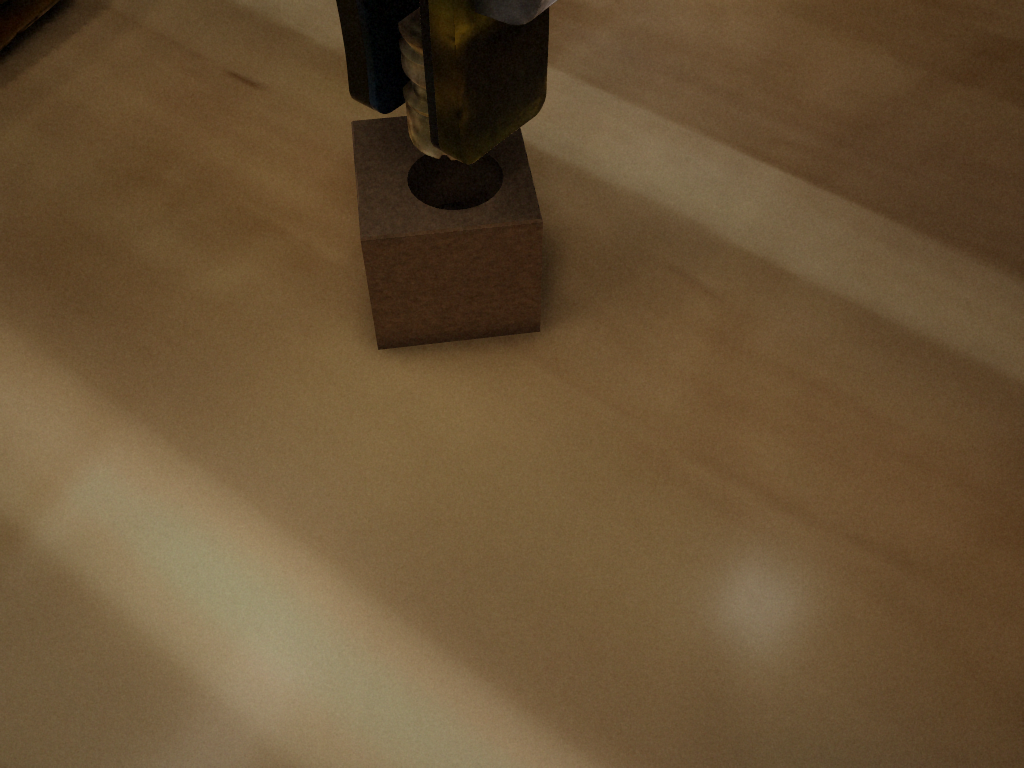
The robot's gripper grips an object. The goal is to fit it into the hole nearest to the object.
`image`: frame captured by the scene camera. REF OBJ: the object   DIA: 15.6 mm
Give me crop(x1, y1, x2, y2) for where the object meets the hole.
crop(380, 80, 560, 260)
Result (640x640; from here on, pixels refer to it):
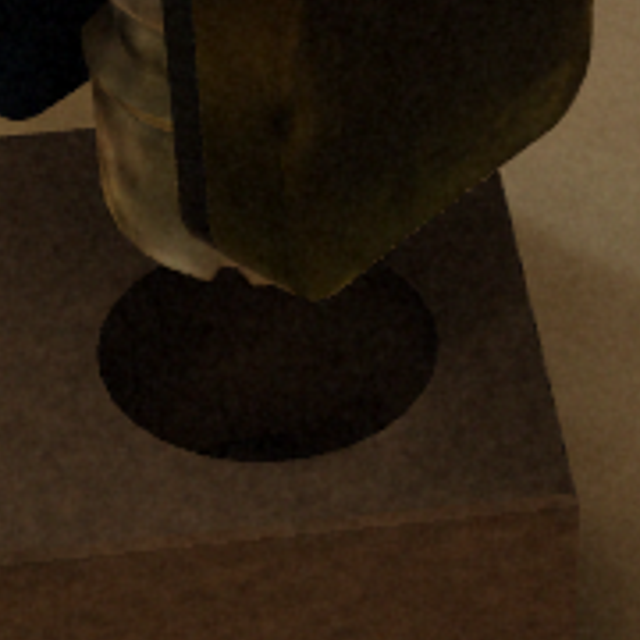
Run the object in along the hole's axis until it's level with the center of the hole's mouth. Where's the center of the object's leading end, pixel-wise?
(273, 318)
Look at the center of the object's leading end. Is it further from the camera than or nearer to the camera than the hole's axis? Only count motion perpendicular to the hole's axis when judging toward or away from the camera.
Further
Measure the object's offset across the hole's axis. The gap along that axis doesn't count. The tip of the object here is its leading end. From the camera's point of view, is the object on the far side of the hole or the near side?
The far side
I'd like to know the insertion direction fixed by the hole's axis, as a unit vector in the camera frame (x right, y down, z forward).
[0.00, 0.62, 0.78]
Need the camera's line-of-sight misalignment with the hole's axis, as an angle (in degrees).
50
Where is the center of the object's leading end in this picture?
(265, 194)
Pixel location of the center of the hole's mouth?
(267, 346)
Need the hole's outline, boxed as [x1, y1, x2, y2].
[97, 236, 438, 462]
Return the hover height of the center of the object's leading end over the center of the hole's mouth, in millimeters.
7.6
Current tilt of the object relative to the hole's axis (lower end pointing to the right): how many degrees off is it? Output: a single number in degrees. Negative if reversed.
1
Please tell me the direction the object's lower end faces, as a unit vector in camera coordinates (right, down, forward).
[0.03, 0.61, 0.80]
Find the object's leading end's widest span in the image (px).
318
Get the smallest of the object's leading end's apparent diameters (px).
207
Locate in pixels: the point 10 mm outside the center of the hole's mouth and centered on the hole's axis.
(257, 182)
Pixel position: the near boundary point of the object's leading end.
(272, 301)
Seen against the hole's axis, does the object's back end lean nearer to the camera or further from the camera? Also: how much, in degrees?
1° nearer
